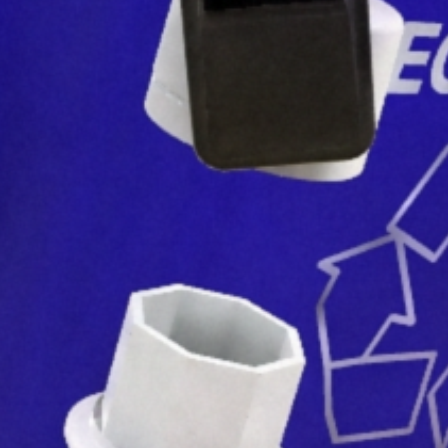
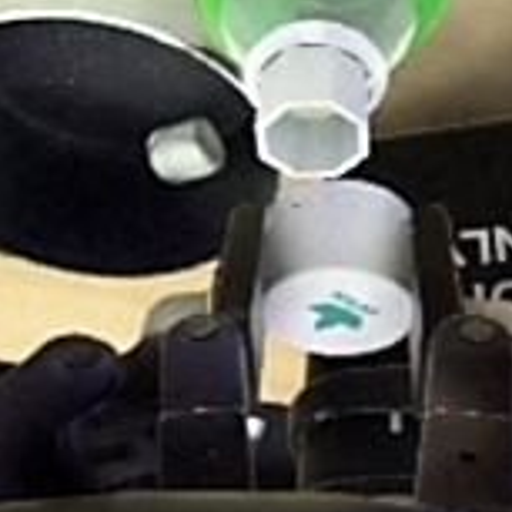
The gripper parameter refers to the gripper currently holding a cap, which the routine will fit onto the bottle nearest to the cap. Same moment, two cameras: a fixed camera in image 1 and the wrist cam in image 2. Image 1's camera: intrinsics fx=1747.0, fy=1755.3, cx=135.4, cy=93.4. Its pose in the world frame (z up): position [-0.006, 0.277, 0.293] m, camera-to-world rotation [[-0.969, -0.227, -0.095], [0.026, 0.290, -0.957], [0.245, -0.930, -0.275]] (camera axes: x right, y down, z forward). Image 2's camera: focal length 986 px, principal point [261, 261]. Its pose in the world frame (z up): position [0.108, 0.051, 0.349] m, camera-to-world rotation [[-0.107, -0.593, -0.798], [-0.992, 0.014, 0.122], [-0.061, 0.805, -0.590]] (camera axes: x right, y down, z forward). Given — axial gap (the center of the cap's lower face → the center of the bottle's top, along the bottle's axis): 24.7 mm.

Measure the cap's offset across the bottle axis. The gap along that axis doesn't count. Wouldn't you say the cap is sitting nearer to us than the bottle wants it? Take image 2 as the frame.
Yes
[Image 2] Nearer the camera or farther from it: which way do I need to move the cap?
Farther from it.
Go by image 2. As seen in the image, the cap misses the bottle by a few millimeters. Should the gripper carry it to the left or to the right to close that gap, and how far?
To the left, 6 mm
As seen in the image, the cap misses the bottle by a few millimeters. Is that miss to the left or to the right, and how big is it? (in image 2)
To the right, 6 mm
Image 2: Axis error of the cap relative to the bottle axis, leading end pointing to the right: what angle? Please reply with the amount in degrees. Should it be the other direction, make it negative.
0
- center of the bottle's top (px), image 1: [217, 326]
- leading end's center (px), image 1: [253, 136]
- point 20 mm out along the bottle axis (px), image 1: [257, 187]
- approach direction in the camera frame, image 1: [-0.25, 0.93, 0.28]
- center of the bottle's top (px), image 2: [311, 140]
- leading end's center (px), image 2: [338, 227]
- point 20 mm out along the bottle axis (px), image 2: [308, 213]
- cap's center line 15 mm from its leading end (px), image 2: [338, 290]
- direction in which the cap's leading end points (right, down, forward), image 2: [0.05, -0.81, 0.58]
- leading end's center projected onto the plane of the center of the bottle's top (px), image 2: [340, 135]
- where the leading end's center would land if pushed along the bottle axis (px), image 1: [205, 305]
